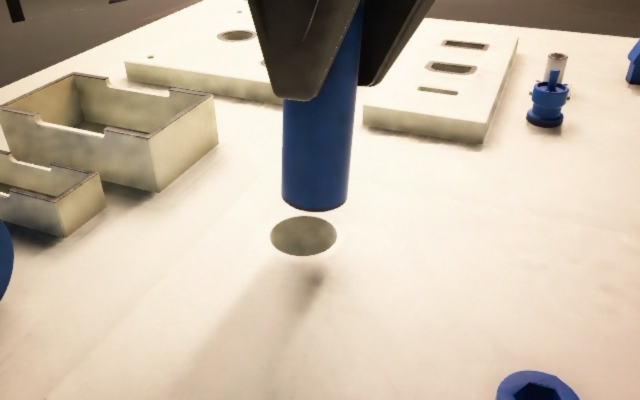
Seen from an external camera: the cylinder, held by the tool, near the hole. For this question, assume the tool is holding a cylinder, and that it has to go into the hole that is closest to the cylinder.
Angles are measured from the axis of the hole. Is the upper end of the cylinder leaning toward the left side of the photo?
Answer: No
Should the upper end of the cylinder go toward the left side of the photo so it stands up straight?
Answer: Yes
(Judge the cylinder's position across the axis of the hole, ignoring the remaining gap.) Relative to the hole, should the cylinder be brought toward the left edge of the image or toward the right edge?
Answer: It should be brought toward the left edge.
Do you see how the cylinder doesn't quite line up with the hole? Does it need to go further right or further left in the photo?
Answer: It needs to go further left.
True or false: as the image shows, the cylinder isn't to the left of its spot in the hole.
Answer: True
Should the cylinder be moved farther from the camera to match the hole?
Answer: Yes
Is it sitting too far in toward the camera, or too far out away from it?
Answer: Too far in toward the camera
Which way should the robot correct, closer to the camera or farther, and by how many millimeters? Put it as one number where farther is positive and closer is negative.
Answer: +4.0 mm
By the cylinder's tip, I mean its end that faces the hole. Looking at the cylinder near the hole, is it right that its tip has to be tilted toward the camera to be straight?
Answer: No
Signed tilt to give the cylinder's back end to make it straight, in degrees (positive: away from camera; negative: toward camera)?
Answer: -3°
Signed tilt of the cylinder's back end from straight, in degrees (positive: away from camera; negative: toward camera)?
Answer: +3°
